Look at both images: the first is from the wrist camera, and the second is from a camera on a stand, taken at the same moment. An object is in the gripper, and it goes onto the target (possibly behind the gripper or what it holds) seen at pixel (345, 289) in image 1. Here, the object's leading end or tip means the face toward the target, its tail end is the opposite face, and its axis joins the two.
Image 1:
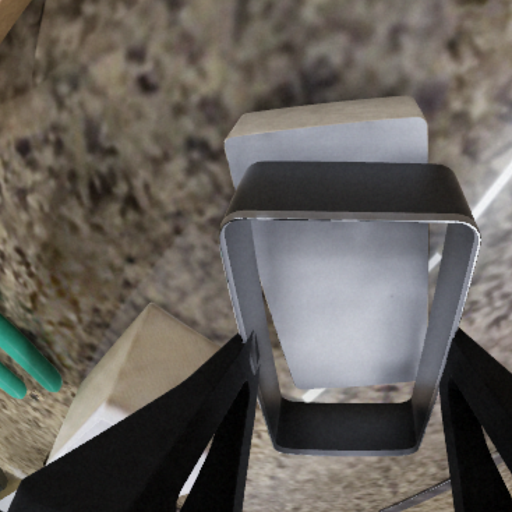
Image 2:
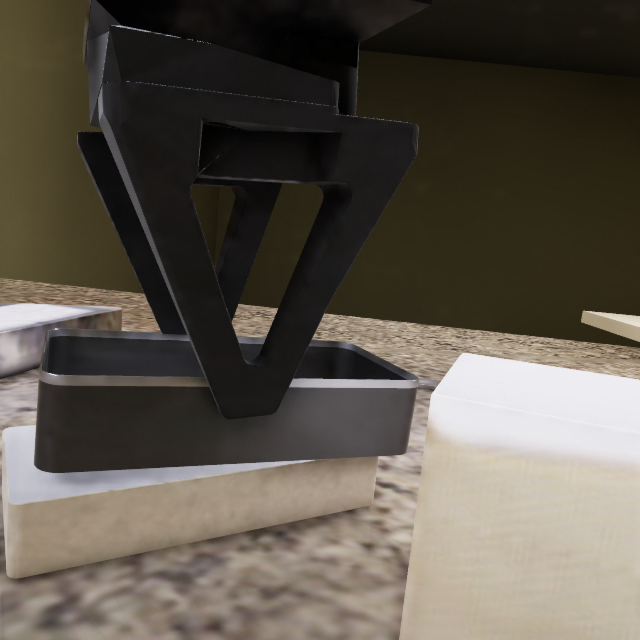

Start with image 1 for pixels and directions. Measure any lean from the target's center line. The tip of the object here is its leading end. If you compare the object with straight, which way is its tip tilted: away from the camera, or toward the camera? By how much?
Toward the camera, 2 degrees
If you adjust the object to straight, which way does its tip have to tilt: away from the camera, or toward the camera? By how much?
Away from the camera, 2 degrees
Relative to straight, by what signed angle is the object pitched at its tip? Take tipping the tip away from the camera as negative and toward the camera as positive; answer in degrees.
+2°
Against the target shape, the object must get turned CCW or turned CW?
CCW
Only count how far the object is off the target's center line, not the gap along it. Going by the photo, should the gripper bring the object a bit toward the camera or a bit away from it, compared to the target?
A bit toward the camera, 9 mm.
